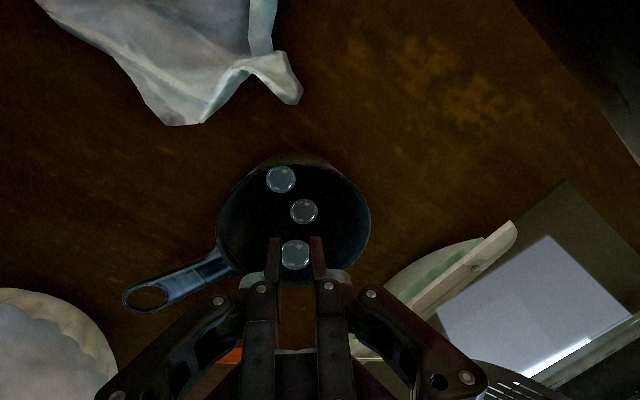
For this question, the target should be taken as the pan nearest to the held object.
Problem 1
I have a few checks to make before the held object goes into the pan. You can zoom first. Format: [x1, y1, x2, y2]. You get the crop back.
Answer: [130, 90, 410, 370]
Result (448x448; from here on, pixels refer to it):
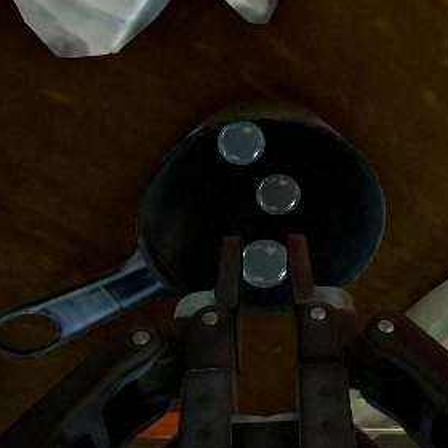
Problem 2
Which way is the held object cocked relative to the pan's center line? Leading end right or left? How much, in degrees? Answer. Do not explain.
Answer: 0°
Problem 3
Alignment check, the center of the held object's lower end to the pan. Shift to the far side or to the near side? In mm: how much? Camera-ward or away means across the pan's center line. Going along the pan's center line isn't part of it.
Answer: near side, 10.1 mm
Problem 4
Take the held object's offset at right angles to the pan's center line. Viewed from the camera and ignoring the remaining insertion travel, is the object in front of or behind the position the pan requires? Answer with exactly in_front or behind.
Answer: behind
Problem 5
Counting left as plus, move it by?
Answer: 0.9 mm
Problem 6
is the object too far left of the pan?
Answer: no
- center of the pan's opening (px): (262,225)
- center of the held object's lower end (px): (264,258)
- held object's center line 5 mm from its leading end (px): (264,266)
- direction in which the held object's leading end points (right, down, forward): [-0.07, -0.46, 0.88]
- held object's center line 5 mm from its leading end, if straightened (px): (264,266)
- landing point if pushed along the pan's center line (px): (264,248)
